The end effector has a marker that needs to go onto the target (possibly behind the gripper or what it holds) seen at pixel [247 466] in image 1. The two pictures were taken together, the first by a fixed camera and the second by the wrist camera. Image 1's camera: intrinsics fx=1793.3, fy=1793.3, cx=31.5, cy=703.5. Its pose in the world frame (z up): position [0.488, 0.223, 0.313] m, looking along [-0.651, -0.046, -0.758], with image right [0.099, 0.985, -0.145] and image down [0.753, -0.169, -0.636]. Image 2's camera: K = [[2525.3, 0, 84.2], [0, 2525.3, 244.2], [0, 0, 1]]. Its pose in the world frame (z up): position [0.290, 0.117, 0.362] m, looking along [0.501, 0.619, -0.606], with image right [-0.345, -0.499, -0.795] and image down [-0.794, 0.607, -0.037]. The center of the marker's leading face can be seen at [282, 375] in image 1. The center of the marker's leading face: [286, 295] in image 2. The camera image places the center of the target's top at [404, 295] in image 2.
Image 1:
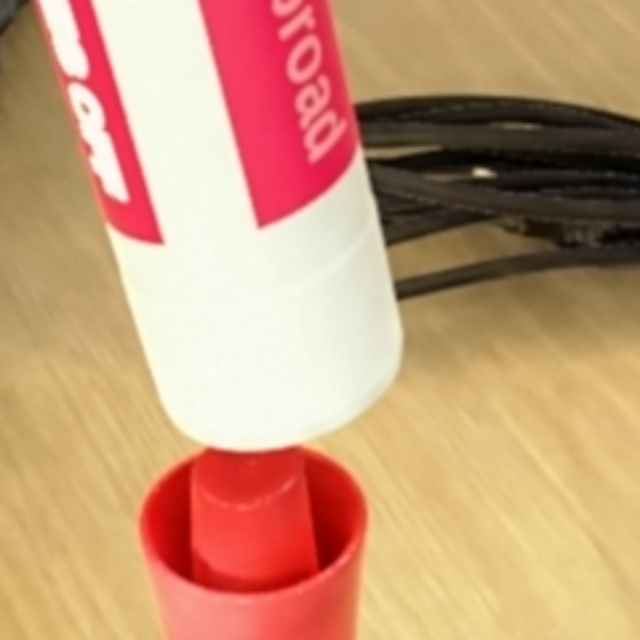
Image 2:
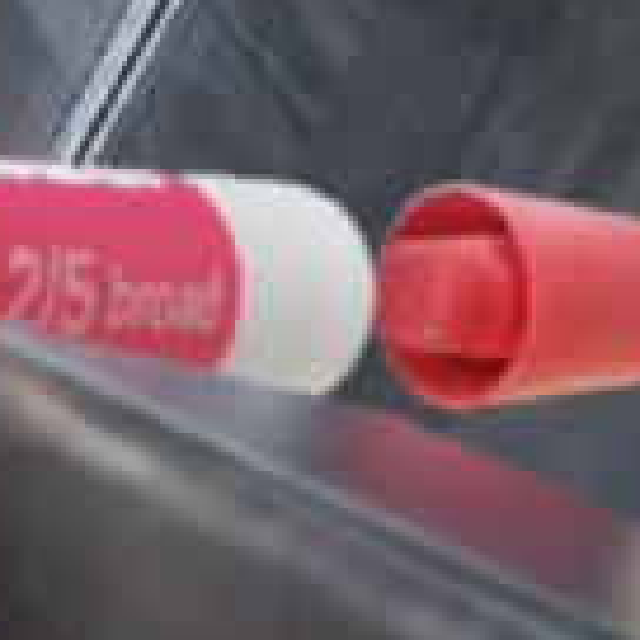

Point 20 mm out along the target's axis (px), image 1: [232, 259]
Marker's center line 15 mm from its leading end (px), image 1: [236, 201]
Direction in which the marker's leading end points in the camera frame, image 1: [0.31, 0.68, 0.66]
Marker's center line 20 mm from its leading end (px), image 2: [127, 288]
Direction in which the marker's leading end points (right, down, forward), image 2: [0.66, 0.04, 0.75]
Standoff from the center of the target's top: 10.1 mm
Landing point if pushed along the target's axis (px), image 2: [376, 298]
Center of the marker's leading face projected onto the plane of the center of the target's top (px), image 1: [287, 474]
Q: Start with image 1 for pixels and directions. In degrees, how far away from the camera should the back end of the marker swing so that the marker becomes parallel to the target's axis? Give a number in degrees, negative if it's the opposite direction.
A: -5
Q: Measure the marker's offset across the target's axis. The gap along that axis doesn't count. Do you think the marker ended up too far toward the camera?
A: Yes
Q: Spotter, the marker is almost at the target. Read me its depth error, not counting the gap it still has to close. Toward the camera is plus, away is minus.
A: +1.4 mm
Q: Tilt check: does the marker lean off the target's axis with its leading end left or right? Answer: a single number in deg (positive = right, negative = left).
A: 10
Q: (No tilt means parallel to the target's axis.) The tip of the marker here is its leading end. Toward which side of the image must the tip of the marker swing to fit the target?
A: Left
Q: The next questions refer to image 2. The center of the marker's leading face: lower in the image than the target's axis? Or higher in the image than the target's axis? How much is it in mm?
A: 0.4 mm lower
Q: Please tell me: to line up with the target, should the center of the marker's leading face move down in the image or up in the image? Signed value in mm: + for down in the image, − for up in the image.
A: -0.4
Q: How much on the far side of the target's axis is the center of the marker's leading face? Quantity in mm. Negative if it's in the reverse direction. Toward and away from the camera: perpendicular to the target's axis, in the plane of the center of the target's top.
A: 3.4
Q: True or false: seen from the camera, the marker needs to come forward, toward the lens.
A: True
